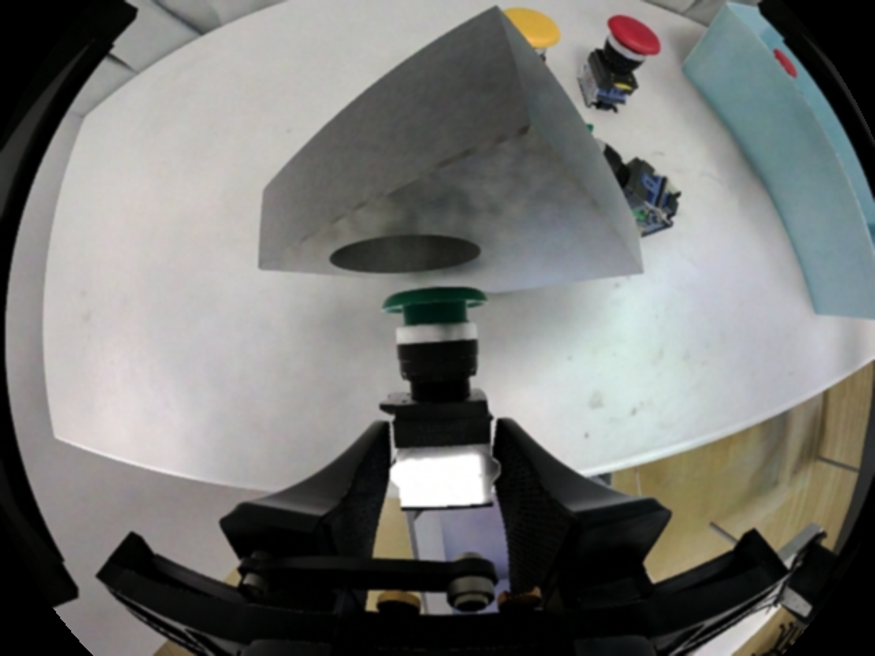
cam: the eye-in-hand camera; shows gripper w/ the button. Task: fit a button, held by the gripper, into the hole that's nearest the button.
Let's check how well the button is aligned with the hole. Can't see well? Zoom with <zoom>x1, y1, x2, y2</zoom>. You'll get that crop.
<zoom>190, 130, 620, 560</zoom>
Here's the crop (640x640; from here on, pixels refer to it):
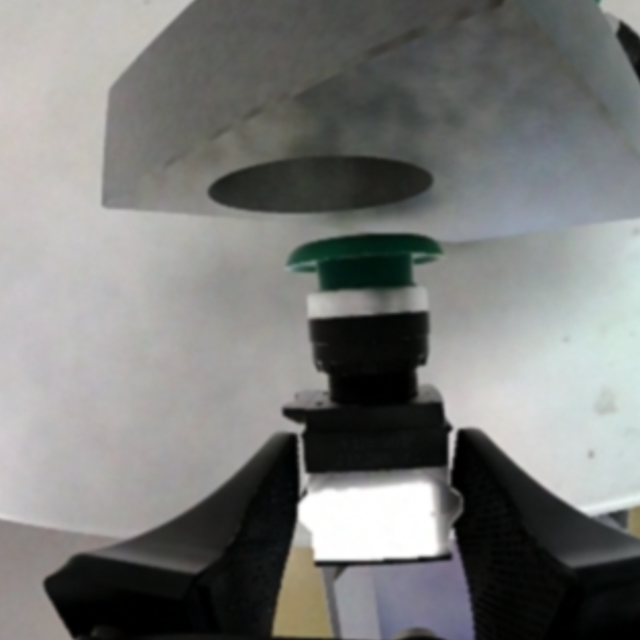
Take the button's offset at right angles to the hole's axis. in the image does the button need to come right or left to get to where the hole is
left
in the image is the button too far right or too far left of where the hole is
too far right
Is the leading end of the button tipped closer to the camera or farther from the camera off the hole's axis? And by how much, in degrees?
0°
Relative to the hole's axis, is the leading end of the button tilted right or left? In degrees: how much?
0°
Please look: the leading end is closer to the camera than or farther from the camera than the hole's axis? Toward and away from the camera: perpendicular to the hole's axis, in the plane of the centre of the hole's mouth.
farther
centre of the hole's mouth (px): (320, 190)
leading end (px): (364, 240)
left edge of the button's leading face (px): (293, 244)
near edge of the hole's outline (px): (312, 156)
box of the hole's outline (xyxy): [207, 155, 433, 213]
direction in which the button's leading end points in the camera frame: [-0.06, -1.00, 0.03]
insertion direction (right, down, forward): [-0.06, -1.00, 0.03]
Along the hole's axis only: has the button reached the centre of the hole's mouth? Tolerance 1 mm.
no
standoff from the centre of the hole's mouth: 6.9 mm
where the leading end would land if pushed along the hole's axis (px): (362, 212)
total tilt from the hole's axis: 0°
